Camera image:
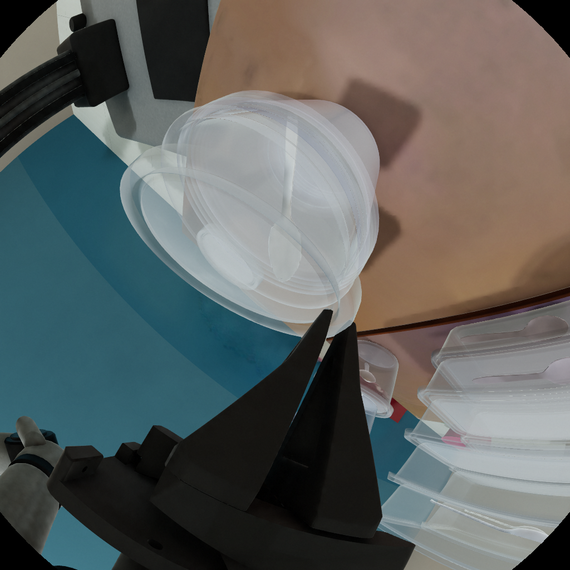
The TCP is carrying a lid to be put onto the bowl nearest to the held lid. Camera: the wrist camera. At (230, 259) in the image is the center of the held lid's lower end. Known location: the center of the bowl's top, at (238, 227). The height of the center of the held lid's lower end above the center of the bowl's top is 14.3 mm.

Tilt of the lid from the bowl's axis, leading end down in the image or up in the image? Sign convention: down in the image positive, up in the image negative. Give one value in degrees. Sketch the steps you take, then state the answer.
Leading end at (230, 259)
10 mm back along its center line: (218, 276)
If it were straight, that would be at (215, 274)
The difference has a component of 3.6 px down in the image
At about 2.26 px/mm, that's 3.6 / 2.26 = 1.6 mm
Its rear end leans asin(1.6 / 10) = 9° that way, so its leading end points up in the image
=> -9

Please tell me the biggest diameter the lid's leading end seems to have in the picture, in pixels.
267 px

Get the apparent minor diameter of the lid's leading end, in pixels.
124 px

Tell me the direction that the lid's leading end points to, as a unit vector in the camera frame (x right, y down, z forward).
[0.43, -0.81, 0.40]

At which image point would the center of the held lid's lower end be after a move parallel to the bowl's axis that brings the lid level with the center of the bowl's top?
(249, 239)
